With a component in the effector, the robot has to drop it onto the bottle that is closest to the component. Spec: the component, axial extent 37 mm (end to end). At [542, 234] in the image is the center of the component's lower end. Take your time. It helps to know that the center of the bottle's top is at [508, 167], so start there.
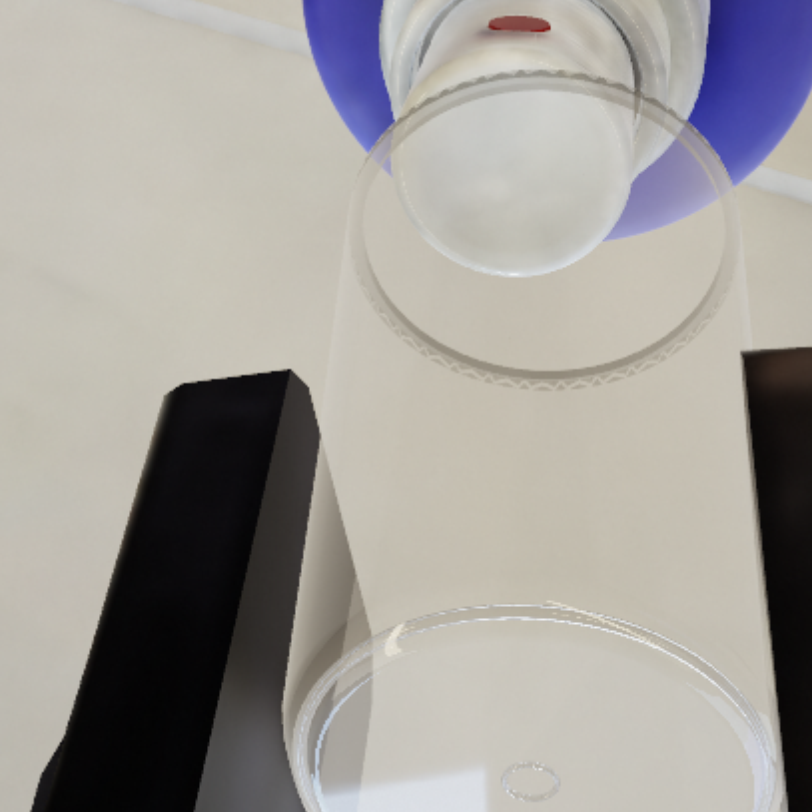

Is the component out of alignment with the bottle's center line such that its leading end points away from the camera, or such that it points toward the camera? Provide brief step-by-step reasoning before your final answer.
If it were straight, the component would be seen about 21° from end-on
It's seen about 37° from end-on
Its rear end leans 37 - 21 = 16° away from the camera, so its leading end points toward the camera
Answer: toward

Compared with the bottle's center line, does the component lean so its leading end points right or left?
left
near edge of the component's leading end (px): [595, 75]
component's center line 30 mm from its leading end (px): [533, 646]
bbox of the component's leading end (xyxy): [349, 69, 740, 381]
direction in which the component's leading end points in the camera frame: [0.10, -0.52, 0.85]
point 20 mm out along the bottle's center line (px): [472, 279]
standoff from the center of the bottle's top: 11.9 mm
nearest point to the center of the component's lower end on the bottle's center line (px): [489, 229]
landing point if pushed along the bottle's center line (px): [556, 172]
